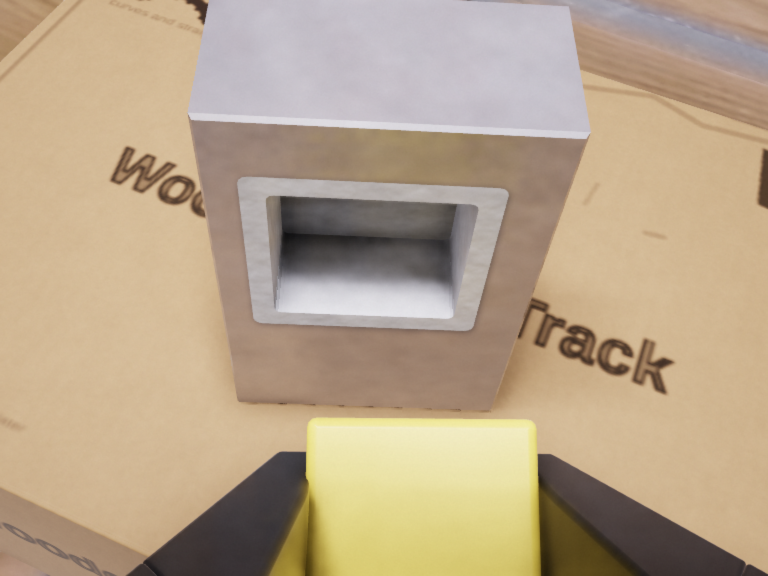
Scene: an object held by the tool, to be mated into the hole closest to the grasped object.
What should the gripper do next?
Tilt the object's back end 22° toward the camera, pivoting on its leading end. Move the object 6.3 mm left. Then guide it straight in.

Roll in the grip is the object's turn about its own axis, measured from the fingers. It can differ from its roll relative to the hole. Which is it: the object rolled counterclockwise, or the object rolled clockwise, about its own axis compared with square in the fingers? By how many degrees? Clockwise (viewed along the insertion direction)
Counterclockwise, 2°

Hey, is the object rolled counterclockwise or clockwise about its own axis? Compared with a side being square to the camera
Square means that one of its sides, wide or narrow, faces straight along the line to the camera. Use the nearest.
Clockwise

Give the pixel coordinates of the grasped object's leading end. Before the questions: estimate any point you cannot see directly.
[415, 425]

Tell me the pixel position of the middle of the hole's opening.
[368, 263]

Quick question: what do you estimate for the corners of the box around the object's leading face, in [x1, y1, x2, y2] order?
[306, 416, 538, 432]

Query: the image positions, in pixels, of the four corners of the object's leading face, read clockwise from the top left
[306, 416], [538, 418], [502, 432], [318, 430]

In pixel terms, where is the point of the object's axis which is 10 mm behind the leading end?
[415, 508]

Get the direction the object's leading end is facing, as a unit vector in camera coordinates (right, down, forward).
[0.01, -0.98, 0.22]

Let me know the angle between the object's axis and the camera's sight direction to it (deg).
86°

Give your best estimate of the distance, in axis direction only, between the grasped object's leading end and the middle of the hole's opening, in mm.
24.7 mm

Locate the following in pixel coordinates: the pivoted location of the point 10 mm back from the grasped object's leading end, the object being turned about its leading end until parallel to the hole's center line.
[416, 503]

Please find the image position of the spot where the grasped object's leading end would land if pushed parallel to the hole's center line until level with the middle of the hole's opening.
[413, 264]
